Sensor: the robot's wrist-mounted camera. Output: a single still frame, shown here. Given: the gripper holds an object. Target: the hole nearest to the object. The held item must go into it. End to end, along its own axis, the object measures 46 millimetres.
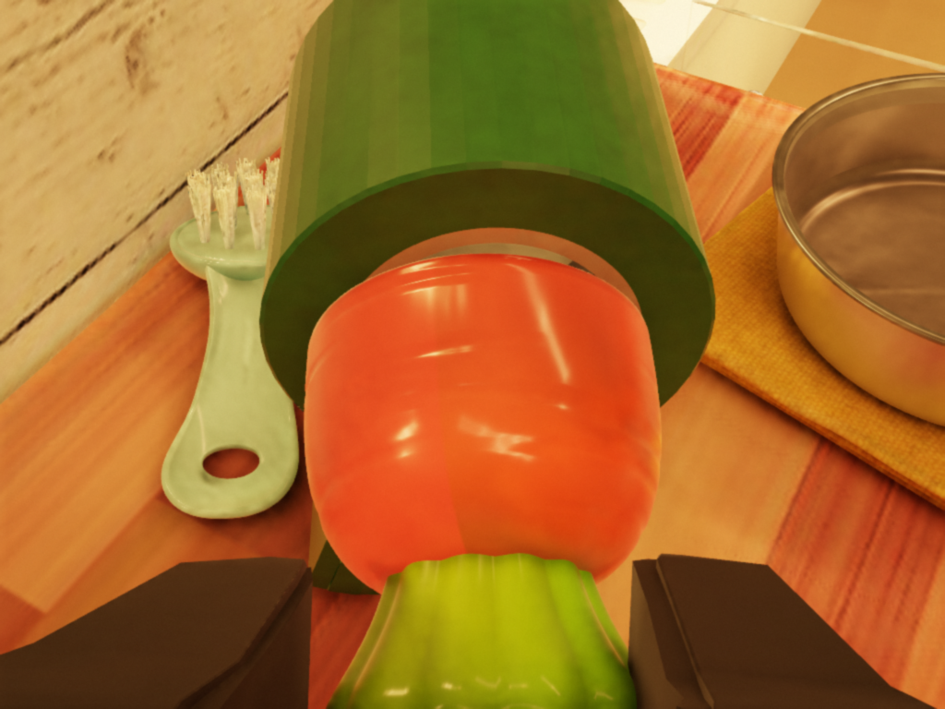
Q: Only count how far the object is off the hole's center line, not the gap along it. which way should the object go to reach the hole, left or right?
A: right

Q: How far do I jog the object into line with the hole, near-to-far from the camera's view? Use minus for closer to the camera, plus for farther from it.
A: +24.8 mm

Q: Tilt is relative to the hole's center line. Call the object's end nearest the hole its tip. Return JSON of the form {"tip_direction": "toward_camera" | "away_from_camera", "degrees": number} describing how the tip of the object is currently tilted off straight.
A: {"tip_direction": "toward_camera", "degrees": 11}
